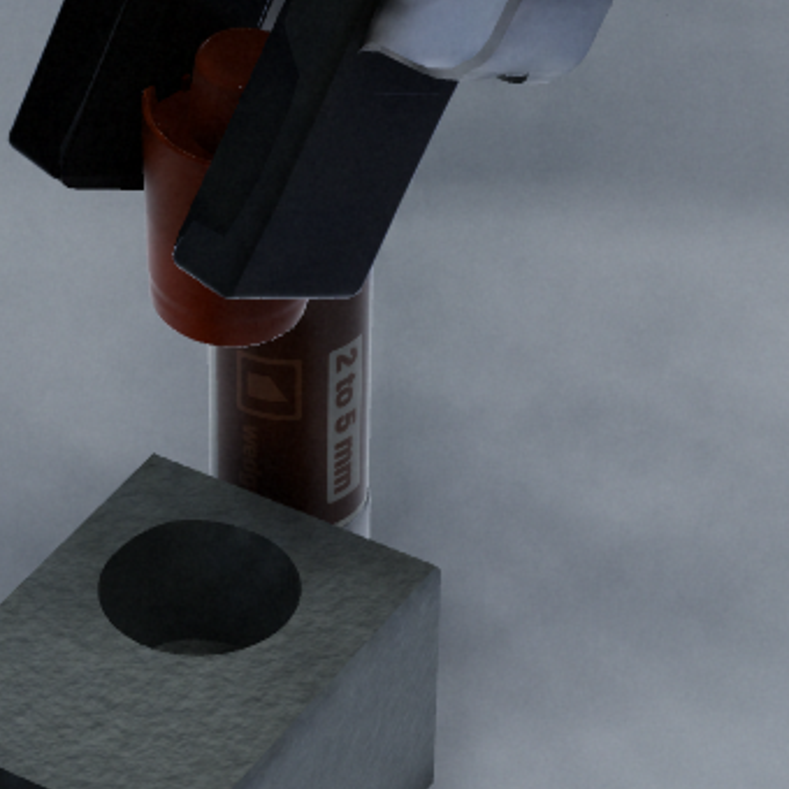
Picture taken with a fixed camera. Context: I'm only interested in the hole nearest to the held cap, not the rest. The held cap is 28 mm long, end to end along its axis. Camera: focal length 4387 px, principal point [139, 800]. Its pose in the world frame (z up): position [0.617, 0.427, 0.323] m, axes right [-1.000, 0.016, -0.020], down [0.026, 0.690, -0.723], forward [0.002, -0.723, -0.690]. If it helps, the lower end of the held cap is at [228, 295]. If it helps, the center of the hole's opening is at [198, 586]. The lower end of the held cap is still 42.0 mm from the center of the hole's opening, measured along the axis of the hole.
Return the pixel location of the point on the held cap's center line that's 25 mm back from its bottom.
[244, 85]
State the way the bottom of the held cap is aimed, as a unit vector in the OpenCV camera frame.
[-0.04, 0.67, 0.74]
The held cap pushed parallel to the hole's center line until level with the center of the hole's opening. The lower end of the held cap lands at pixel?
[231, 630]
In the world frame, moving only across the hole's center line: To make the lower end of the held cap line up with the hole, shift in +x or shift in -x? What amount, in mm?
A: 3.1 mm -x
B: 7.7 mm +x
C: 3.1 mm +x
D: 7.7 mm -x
C
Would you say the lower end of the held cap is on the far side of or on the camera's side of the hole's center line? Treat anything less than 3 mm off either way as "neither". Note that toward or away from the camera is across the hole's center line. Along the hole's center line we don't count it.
camera's side
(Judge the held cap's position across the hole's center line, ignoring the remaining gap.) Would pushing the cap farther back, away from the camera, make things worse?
No
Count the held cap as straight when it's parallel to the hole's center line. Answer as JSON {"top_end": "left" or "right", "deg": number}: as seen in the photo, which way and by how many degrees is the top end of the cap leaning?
{"top_end": "right", "deg": 4}
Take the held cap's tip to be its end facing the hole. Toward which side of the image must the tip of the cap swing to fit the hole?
Right
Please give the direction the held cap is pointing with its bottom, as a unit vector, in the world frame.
[0.06, -0.08, -1.00]
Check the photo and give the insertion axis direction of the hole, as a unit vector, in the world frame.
[0.00, 0.00, -1.00]
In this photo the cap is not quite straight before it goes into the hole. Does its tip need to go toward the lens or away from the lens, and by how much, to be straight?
Toward the lens, 4°
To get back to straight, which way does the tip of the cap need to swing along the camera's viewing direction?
Toward the camera
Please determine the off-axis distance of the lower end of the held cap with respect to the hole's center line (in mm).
7.5 mm
